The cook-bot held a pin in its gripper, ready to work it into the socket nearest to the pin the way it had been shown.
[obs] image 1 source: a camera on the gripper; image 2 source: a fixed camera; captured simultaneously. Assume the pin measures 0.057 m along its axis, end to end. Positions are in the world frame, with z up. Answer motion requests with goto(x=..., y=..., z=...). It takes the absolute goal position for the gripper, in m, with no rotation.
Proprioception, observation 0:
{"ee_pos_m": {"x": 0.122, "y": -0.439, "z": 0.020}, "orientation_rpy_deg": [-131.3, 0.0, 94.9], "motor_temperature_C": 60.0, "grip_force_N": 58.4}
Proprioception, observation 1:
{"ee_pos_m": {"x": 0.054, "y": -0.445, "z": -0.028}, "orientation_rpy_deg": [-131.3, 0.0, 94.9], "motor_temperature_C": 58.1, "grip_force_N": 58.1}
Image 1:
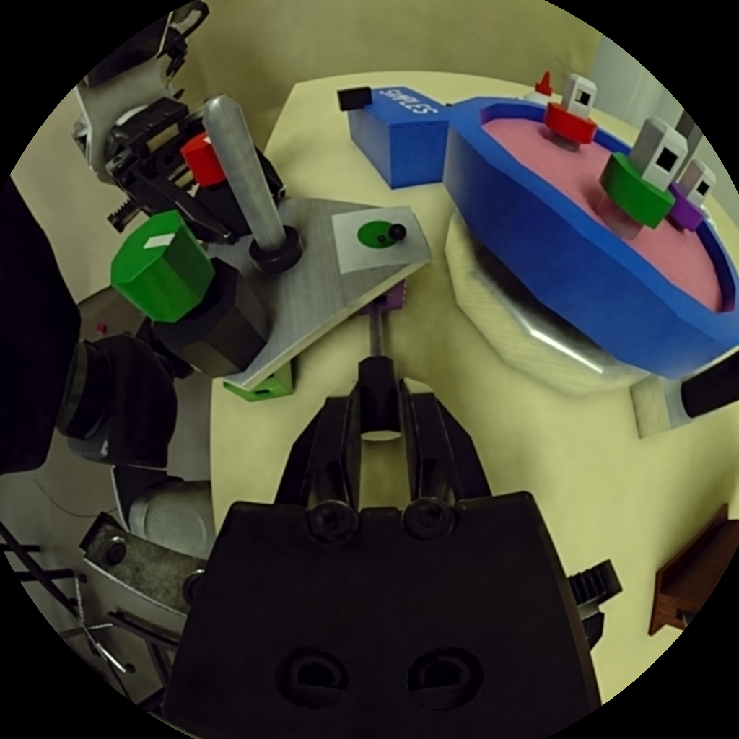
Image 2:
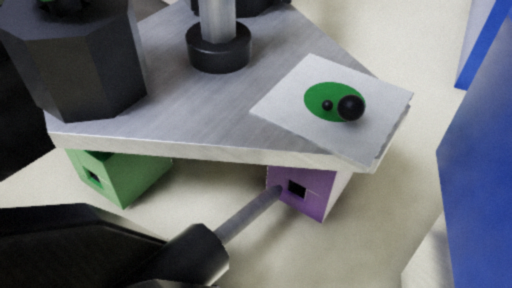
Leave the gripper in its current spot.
goto(x=0.054, y=-0.445, z=-0.028)
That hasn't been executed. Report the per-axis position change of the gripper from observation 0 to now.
{"x": -0.068, "y": -0.006, "z": -0.048}
